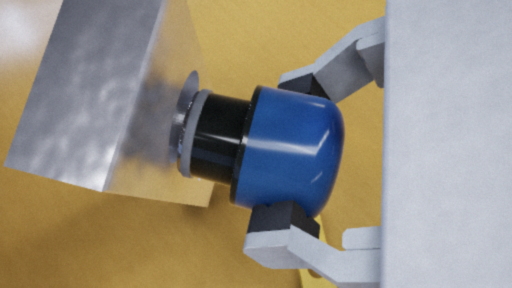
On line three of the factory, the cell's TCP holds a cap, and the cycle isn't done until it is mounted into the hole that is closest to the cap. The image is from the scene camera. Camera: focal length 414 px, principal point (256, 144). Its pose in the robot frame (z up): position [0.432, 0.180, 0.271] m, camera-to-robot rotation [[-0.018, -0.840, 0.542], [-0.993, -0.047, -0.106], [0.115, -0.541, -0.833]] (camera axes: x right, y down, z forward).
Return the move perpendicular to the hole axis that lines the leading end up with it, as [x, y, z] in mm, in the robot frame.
[1.9, -0.5, 5.2]
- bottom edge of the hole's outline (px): (173, 163)
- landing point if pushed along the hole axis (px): (183, 130)
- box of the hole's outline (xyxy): [168, 70, 198, 162]
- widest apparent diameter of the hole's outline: 95 px
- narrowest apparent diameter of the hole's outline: 20 px
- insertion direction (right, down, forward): [-0.97, -0.25, 0.03]
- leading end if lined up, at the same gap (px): (191, 118)
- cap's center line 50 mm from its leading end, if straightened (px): (328, 167)
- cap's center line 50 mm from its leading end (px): (329, 164)

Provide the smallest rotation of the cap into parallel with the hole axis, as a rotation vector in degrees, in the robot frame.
[1, 0, 0]
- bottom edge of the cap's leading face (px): (180, 172)
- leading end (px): (189, 131)

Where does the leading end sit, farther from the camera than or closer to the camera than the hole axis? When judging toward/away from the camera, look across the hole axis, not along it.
farther

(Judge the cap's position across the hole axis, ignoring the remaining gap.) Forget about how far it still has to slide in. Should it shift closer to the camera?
Yes

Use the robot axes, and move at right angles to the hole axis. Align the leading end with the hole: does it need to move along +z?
yes
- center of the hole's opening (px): (184, 117)
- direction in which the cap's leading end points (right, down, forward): [-0.97, -0.23, 0.04]
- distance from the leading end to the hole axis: 5.5 mm
